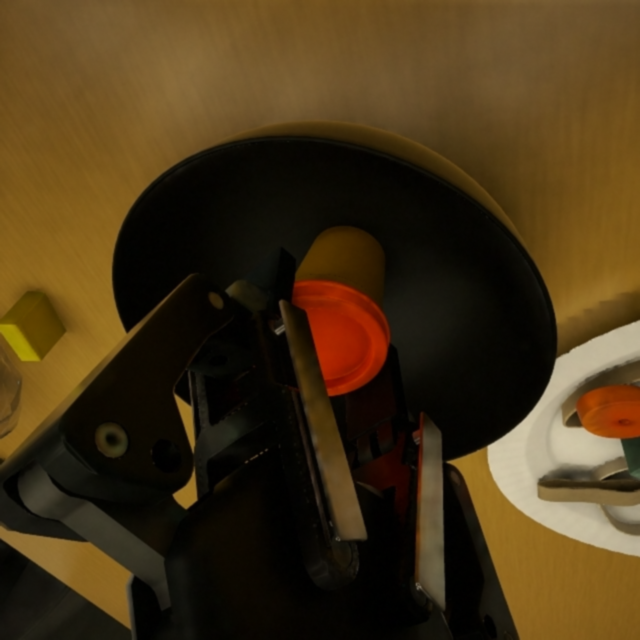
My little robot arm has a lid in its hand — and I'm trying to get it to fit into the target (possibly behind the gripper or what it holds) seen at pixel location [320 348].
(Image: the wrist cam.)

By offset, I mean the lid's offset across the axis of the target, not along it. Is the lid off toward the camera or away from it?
toward

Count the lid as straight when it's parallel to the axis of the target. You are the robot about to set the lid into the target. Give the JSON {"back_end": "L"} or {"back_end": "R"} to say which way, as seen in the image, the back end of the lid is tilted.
{"back_end": "R"}

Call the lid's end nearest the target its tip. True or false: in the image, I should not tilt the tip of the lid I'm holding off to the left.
True

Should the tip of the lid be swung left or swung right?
It should be swung right.
